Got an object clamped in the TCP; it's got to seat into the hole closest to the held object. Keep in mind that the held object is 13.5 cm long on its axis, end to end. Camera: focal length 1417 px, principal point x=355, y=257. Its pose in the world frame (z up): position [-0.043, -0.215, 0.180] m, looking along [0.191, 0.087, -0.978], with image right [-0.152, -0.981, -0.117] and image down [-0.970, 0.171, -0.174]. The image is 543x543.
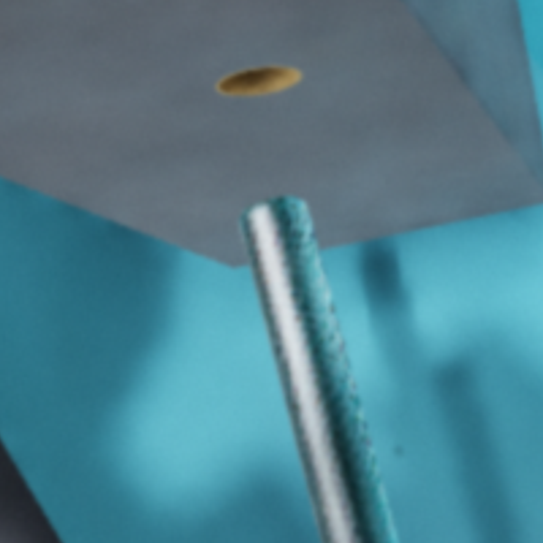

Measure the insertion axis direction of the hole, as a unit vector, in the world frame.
[1.00, 0.00, 0.00]
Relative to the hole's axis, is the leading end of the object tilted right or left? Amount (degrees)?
Left, 6 degrees
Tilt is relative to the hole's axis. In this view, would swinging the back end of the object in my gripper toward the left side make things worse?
No
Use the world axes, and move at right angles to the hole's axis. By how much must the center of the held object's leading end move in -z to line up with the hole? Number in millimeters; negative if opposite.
+3.4
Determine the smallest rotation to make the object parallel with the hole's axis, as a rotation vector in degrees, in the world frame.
[0, 0, -6]
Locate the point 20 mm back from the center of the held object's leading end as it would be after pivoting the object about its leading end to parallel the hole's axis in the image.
x=309, y=473
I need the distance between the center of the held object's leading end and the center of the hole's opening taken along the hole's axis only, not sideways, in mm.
10.9 mm
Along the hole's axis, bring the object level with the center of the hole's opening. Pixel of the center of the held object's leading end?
x=250, y=68
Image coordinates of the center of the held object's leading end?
x=270, y=206
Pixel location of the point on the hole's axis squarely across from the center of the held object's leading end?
x=278, y=215
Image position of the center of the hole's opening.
x=258, y=81
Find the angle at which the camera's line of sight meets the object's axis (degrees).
75 degrees
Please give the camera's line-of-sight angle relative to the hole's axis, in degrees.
71 degrees
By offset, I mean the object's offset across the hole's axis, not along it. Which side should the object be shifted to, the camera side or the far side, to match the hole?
The far side, 3.4 mm.
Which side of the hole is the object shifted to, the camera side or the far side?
The camera side, 3.4 mm.
